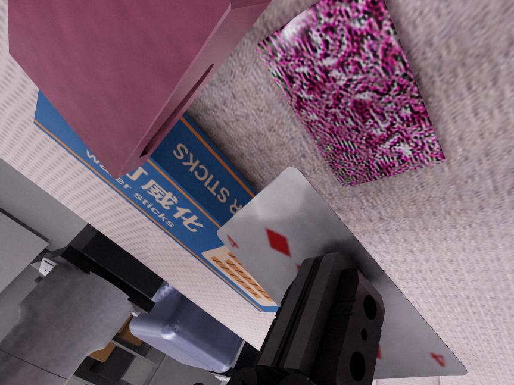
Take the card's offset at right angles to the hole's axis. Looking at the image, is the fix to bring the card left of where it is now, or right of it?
The fix is to bring it left.
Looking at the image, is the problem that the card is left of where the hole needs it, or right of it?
It's right of it.
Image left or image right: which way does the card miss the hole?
Image right
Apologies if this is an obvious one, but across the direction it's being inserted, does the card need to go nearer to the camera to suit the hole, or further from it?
further
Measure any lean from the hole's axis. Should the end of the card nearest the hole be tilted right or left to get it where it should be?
right
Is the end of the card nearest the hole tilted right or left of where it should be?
left
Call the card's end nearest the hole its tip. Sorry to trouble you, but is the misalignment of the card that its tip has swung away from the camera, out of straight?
Yes
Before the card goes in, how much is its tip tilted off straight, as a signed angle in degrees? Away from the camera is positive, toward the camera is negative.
+7.2°
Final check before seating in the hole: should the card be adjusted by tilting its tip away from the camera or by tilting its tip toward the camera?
It should be adjusted by tilting its tip 7.2° toward the camera.
